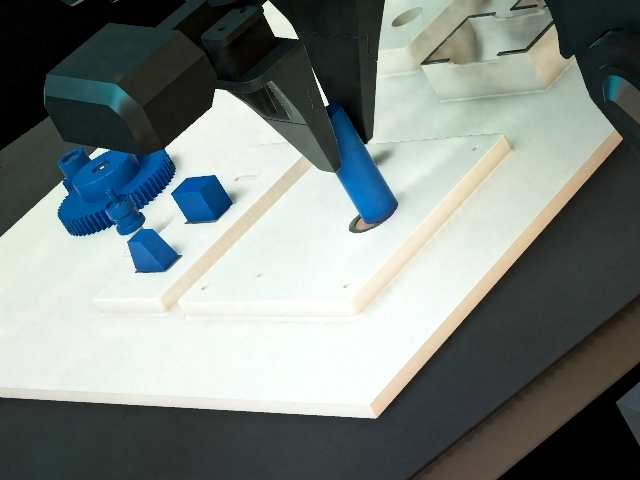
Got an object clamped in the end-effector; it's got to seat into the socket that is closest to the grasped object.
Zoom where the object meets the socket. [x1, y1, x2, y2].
[270, 130, 440, 300]
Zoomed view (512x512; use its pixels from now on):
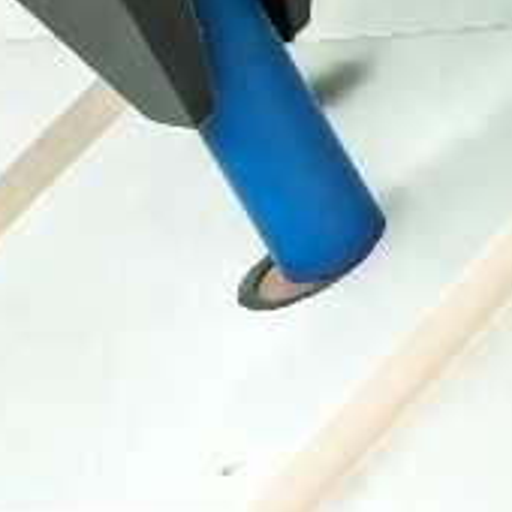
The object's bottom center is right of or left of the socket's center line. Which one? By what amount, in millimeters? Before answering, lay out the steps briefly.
Bottom at (336, 250), socket at (309, 261)
Gap along the axis ≈ 0.2 mm
Pushed straight in, it lands at (336, 251)
Its miss has a component of 28.6 px right
Scale that way ≈ 7.41 px/mm
Offset = 28.6 / 7.41 = 3.9 mm
Final answer: 3.9 mm right
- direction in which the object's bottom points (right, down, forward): [0.48, 0.79, 0.38]
